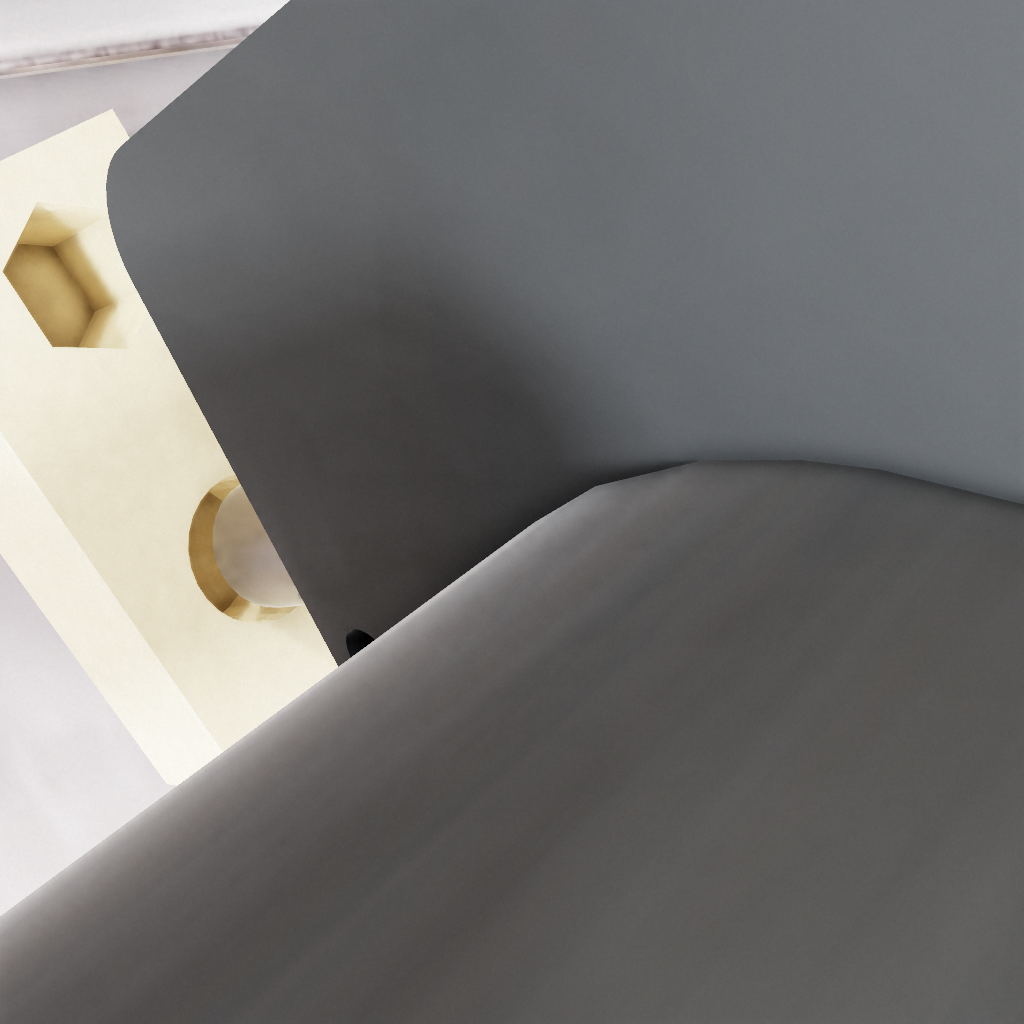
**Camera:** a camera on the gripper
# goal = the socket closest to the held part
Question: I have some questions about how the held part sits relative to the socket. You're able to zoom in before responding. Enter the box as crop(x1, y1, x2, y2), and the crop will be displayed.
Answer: crop(80, 350, 400, 670)
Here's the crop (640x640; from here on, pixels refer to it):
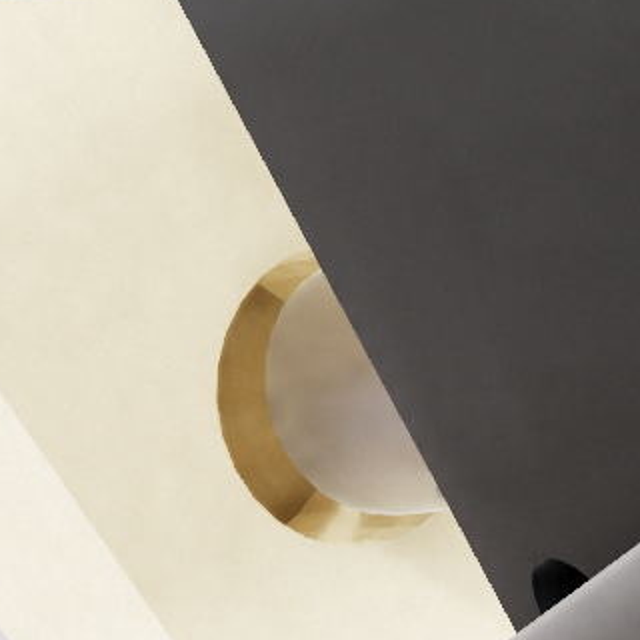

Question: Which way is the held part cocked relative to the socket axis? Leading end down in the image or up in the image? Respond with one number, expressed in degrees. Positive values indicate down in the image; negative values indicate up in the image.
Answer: 3

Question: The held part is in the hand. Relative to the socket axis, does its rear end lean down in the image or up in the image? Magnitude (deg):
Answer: Up, 3 degrees

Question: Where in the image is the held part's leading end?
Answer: [375, 385]

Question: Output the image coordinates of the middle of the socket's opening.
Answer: [353, 394]

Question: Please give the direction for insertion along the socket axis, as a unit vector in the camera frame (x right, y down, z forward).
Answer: [-0.69, 0.09, 0.72]

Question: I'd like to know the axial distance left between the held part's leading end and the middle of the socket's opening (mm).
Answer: 1.5 mm

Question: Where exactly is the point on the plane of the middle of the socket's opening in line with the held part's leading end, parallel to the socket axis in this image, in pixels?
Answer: [367, 386]

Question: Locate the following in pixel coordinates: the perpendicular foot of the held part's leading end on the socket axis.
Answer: [361, 393]
